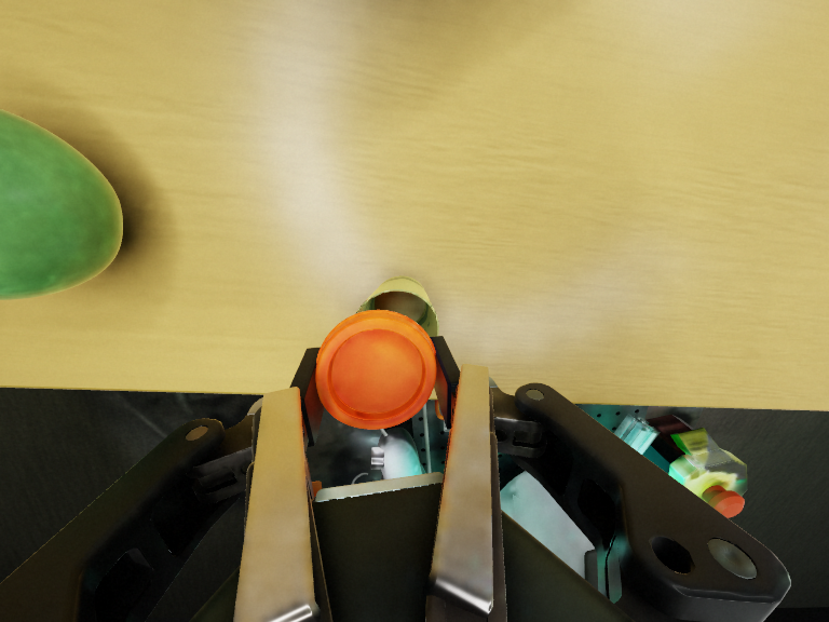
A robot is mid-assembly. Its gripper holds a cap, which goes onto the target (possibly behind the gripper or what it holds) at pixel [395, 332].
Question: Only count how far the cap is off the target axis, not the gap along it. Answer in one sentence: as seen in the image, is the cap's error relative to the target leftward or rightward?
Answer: Its error is leftward.
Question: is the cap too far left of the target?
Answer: yes
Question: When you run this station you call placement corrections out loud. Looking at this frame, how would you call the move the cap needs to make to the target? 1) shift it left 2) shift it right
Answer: 2
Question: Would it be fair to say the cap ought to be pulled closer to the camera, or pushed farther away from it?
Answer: pulled
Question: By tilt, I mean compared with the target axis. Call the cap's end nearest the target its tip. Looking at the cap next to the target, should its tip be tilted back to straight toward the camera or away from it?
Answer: Its tip should be tilted back toward the camera.
